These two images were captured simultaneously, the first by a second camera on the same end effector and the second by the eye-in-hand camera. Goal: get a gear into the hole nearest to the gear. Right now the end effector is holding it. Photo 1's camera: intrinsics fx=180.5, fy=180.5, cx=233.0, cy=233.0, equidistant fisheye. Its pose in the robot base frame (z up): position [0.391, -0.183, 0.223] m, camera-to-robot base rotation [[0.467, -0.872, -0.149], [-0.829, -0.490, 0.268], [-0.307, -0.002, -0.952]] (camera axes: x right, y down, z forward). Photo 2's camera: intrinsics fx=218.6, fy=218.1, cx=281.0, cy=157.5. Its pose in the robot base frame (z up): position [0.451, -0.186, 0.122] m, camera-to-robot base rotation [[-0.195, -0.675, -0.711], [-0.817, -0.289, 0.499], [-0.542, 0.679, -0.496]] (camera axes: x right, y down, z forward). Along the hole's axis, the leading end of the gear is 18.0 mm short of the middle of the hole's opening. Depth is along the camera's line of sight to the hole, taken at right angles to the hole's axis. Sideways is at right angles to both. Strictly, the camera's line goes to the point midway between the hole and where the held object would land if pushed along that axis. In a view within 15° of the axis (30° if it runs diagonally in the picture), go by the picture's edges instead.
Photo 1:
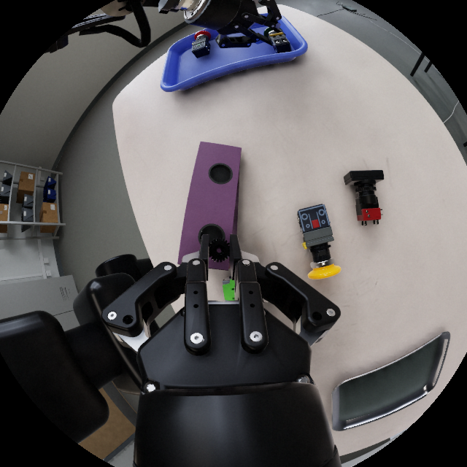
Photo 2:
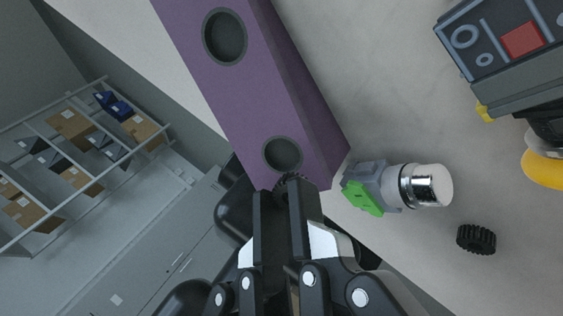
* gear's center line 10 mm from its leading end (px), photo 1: (219, 249)
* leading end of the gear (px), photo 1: (218, 251)
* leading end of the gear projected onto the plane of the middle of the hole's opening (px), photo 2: (301, 172)
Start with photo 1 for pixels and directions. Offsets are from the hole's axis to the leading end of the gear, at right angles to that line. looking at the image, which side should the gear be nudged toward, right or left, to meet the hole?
left
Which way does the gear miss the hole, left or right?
right
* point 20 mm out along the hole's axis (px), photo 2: (272, 170)
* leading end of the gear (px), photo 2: (295, 187)
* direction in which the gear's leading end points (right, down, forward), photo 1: [-0.12, 0.20, 0.97]
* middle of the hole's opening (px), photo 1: (211, 236)
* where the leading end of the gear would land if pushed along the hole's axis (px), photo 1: (217, 252)
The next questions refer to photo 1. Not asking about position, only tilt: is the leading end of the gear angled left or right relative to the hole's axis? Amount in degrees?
2.6° right
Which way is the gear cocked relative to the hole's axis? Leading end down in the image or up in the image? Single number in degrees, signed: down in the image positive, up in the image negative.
2.1
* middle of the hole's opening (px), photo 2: (281, 155)
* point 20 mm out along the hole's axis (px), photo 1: (212, 233)
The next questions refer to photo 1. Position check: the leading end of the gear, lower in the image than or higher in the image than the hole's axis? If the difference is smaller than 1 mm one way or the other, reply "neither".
lower
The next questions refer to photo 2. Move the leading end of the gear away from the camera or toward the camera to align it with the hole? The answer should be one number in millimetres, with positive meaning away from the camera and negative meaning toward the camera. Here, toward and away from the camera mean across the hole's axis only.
-4.1
